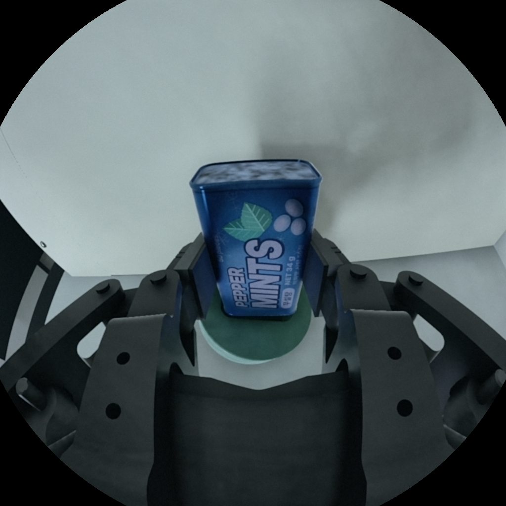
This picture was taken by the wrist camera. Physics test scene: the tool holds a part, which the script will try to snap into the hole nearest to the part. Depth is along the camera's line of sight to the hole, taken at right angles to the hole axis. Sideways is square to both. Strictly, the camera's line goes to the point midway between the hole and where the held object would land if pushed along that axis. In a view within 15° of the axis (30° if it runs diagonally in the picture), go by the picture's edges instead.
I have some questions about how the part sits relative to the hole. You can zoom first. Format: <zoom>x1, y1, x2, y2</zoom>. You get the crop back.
<zoom>190, 90, 430, 330</zoom>
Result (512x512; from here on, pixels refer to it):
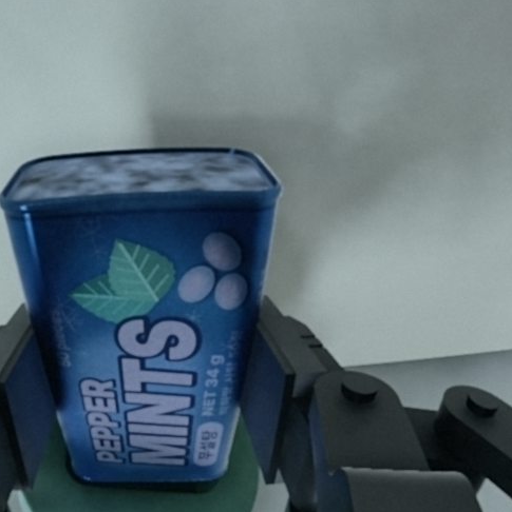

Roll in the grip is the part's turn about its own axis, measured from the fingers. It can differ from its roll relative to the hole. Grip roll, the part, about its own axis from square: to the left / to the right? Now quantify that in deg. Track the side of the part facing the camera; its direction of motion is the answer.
0.6° left

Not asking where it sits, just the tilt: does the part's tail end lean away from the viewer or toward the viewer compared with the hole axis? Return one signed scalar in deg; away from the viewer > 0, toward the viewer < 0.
0.5

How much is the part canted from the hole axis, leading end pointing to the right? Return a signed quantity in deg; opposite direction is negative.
16.8

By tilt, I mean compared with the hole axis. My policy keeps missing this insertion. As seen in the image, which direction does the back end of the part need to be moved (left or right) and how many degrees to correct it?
Right, 16.8 degrees

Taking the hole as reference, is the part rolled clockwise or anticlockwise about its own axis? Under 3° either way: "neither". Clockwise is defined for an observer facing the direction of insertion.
neither

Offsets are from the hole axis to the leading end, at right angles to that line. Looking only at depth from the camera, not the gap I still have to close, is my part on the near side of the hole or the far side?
It's on the near side.

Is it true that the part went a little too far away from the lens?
No

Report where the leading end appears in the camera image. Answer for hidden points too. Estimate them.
[149, 446]

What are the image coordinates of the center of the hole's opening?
[144, 448]

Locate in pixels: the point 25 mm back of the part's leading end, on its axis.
[149, 388]

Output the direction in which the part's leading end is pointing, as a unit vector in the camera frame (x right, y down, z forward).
[0.03, 0.72, 0.69]

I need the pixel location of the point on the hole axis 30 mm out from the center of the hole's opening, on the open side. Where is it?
[175, 399]

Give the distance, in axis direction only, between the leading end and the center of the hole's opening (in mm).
6.8

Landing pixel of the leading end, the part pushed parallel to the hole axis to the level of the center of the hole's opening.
[143, 455]
